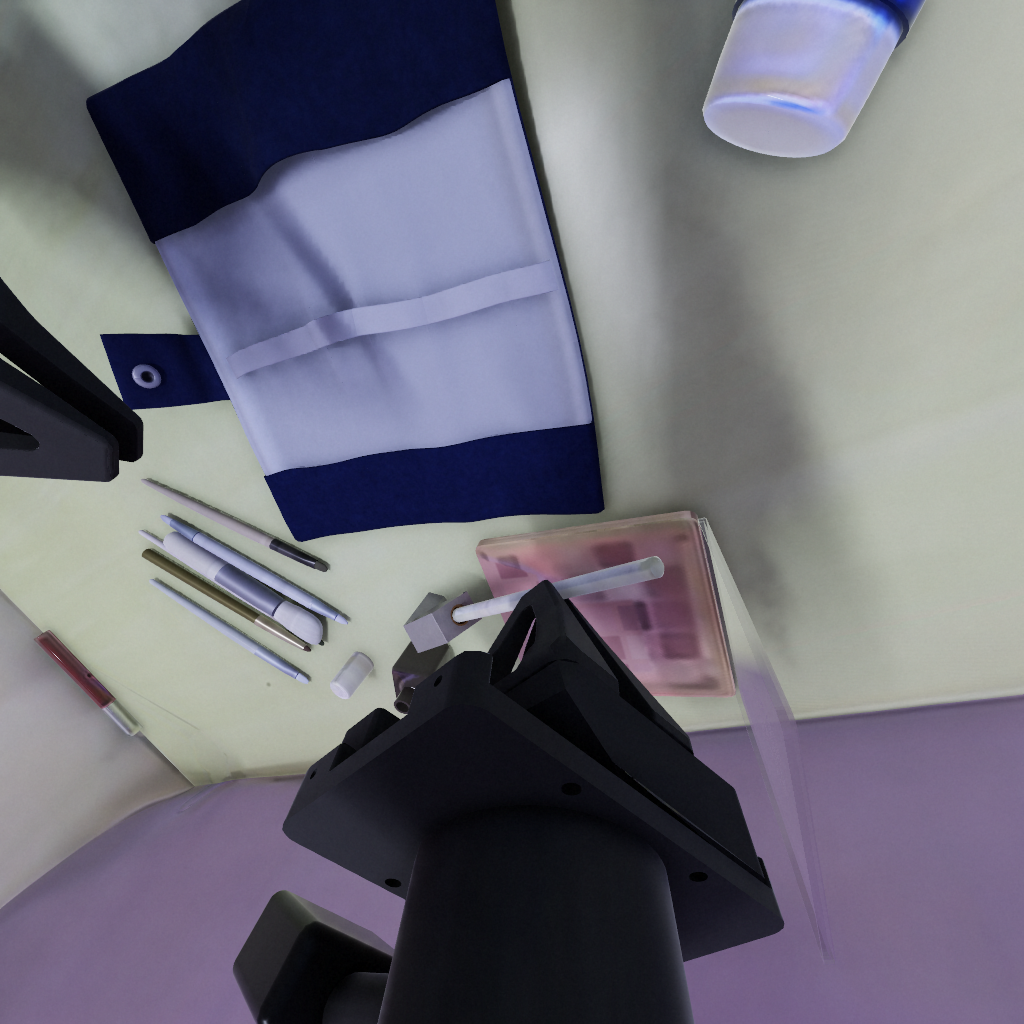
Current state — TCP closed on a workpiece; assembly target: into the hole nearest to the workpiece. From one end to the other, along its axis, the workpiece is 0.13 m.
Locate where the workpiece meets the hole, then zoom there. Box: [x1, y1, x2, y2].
[400, 560, 500, 660]
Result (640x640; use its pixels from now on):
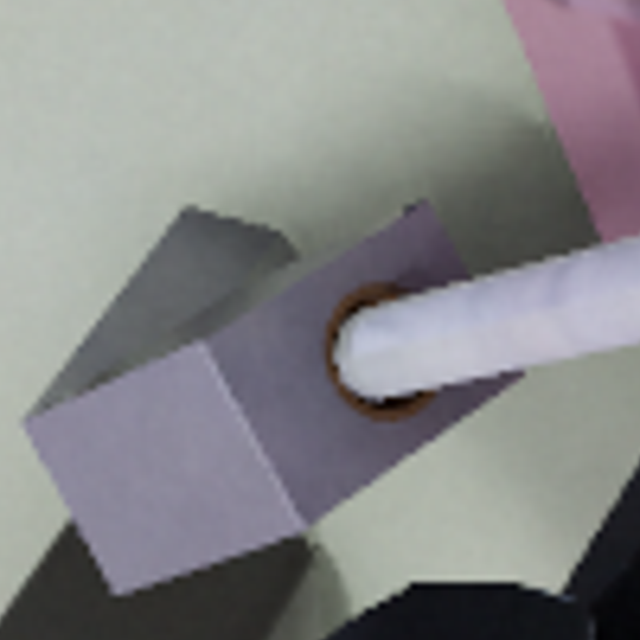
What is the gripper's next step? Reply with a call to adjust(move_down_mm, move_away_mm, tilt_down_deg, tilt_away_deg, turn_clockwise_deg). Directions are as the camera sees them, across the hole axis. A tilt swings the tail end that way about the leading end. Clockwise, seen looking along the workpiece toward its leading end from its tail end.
adjust(0.3, 1.8, -4, 1, 0)
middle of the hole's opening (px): (385, 351)
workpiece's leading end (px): (369, 354)
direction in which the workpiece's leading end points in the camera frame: [-0.58, 0.28, 0.77]
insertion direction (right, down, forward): [-0.57, 0.36, 0.74]
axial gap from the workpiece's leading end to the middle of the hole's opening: 0 mm
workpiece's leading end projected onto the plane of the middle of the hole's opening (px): (367, 355)
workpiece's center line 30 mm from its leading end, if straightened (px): (567, 272)
